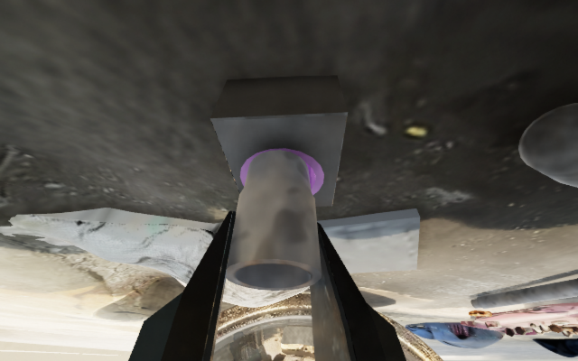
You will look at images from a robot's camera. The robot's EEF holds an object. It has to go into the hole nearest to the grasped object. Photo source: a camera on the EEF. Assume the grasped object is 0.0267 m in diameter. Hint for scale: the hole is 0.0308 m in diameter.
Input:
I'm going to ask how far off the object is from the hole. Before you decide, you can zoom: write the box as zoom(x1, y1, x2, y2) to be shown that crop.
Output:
zoom(170, 50, 450, 330)
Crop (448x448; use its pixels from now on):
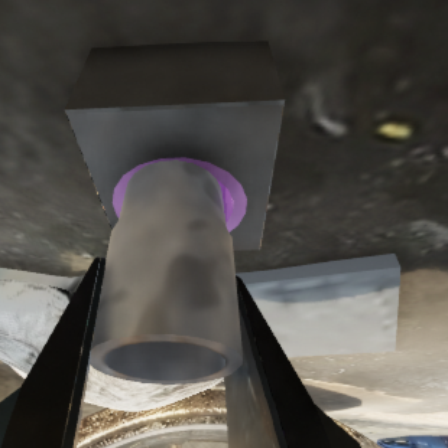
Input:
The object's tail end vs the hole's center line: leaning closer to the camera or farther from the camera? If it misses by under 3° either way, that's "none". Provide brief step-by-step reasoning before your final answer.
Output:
If it were straight, the object would be seen about 48° from end-on
It's seen about 47° from end-on
Its tail end leans 48 - 47 = 1° closer to the camera, so its leading end points farther from the camera
Final answer: none
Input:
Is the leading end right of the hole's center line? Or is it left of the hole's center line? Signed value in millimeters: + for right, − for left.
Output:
-1.7
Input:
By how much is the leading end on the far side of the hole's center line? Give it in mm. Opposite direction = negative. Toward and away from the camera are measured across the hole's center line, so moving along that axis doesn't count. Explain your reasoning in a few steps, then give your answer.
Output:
Leading end at (174, 196), hole at (179, 208)
Gap along the axis ≈ 6.8 mm
Pushed straight in, it lands at (175, 177)
Its miss has a component of 30.1 px closer to the camera
Scale that way ≈ 2.44 px/mm
Offset = 30.1 / 2.44 = 12.3 mm
Final answer: -12.3
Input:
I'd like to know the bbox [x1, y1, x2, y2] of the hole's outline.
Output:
[125, 168, 233, 238]
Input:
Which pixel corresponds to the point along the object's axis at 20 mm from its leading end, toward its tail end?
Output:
(170, 265)
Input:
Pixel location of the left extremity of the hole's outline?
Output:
(125, 205)
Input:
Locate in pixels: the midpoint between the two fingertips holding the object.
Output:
(166, 271)
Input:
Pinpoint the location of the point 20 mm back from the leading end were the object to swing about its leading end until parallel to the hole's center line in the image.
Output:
(169, 265)
